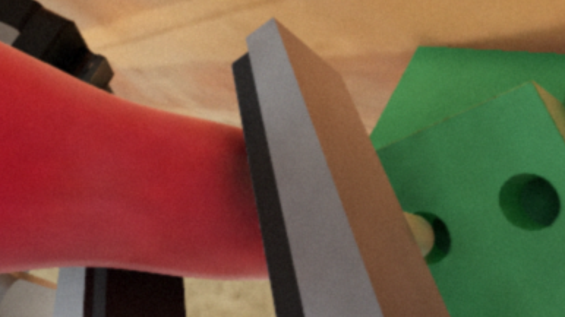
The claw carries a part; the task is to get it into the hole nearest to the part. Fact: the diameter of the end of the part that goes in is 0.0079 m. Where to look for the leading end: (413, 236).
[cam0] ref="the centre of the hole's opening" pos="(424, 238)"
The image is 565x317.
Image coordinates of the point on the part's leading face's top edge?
(409, 215)
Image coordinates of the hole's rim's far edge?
(399, 241)
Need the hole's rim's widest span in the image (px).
56 px
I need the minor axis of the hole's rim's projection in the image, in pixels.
49 px
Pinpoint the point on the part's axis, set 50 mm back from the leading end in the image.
(246, 205)
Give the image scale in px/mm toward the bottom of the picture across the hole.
5.8
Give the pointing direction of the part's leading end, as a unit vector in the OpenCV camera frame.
[0.64, 0.28, 0.72]
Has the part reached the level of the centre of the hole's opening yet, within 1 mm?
yes
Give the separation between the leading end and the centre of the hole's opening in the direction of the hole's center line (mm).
1 mm
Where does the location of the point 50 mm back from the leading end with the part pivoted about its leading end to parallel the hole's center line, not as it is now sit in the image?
(265, 259)
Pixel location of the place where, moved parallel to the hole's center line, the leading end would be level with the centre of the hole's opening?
(415, 236)
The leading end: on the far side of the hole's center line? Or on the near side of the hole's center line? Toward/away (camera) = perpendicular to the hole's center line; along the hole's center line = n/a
far side
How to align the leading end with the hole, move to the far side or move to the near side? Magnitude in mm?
near side, 2 mm
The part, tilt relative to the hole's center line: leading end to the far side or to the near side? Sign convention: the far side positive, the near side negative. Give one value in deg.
-2
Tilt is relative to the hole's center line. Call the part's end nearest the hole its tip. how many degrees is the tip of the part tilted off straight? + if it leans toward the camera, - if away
+2°
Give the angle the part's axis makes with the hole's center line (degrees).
8°
